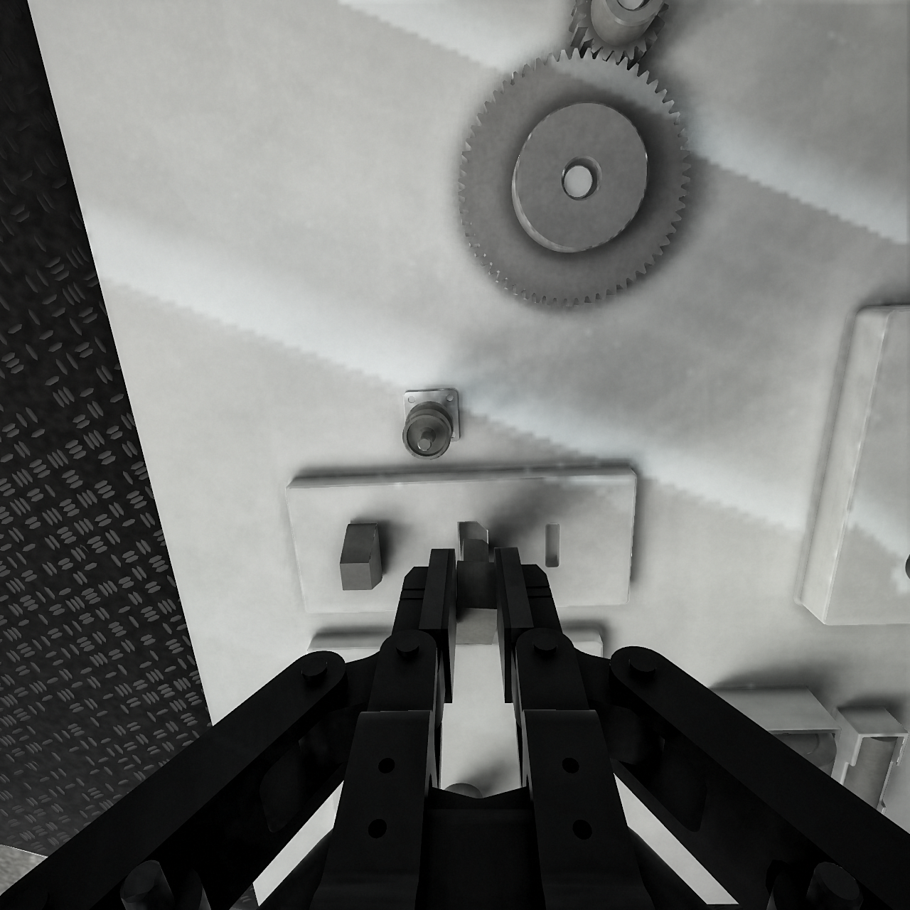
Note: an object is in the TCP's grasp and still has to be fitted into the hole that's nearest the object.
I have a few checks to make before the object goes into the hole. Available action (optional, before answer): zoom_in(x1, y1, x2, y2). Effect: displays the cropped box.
zoom_in(410, 500, 570, 660)
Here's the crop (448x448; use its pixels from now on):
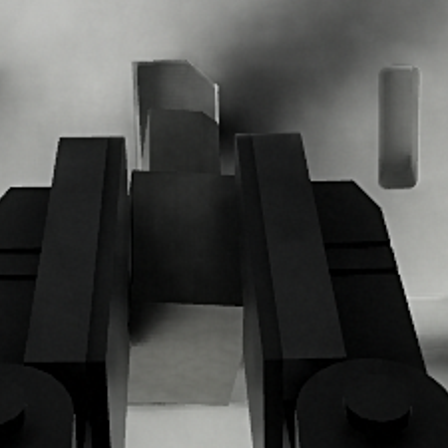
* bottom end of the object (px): (177, 153)
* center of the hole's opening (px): (177, 129)
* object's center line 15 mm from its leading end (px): (180, 265)
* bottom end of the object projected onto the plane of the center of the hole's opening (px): (176, 127)
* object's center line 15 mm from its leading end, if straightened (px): (179, 222)
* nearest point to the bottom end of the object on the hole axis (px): (177, 155)

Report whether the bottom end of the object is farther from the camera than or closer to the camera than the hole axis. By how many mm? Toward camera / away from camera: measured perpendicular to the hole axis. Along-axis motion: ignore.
0.3 mm closer

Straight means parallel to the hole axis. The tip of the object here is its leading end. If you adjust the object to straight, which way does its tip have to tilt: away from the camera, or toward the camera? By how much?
Away from the camera, 25 degrees

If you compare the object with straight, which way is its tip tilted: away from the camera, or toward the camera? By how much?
Toward the camera, 25 degrees
